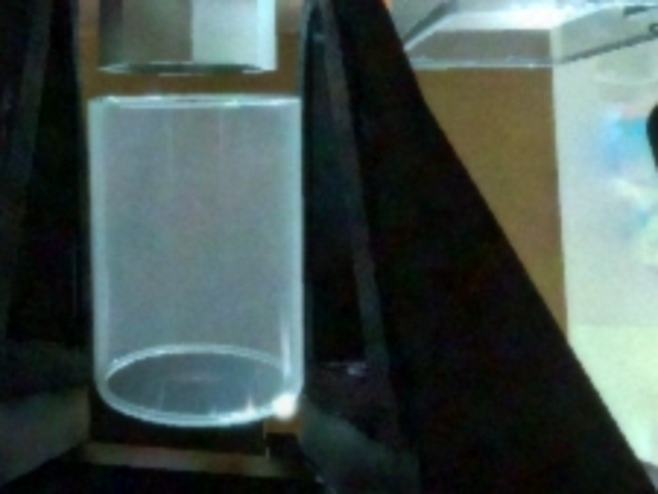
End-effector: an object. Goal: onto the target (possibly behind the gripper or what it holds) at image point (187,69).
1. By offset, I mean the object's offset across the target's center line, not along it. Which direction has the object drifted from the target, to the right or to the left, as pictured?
It has drifted to the right.
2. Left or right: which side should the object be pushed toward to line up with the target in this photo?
left
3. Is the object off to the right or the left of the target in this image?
The right
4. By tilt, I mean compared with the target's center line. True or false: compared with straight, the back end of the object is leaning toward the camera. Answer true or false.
false
